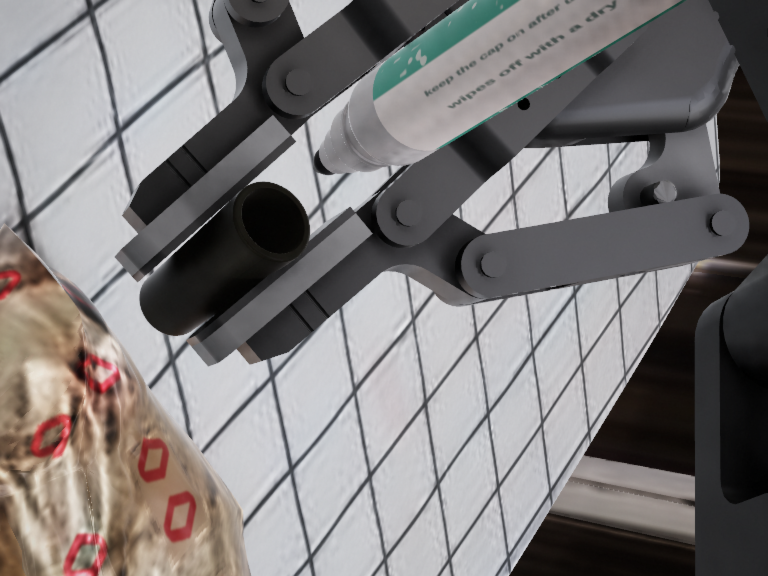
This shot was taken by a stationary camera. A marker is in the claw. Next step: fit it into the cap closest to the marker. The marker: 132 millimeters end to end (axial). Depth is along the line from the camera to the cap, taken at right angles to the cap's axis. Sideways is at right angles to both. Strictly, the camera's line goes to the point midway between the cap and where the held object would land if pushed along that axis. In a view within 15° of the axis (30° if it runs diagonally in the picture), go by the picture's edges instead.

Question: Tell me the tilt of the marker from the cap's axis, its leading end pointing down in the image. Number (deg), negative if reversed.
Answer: -3

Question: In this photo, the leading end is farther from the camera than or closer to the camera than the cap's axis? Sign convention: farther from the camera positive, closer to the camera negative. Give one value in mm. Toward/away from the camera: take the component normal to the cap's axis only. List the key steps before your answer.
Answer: Leading end at (316, 168), cap at (273, 220)
Gap along the axis ≈ 27.1 mm
Pushed straight in, it lands at (242, 230)
Its miss has a component of 30.4 px closer to the camera
Scale that way ≈ 4.36 px/mm
Offset = 30.4 / 4.36 = 7.0 mm
Answer: -7.0

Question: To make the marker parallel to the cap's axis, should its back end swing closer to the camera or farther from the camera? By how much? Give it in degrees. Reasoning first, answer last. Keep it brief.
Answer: Leading end at (316, 168)
50 mm back along its center line: (460, 73)
If it were straight, that would be at (481, 31)
The difference has a component of 39.5 px closer to the camera
At about 4.73 px/mm, that's 39.5 / 4.73 = 8.4 mm
Its back end leans asin(8.4 / 50) = 10° that way, so its leading end points farther from the camera
Answer: 10° farther
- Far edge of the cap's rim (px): (294, 202)
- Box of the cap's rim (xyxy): [242, 188, 304, 253]
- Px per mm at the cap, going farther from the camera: 4.3
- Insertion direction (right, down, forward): [-0.52, 0.36, 0.77]
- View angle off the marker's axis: 31°
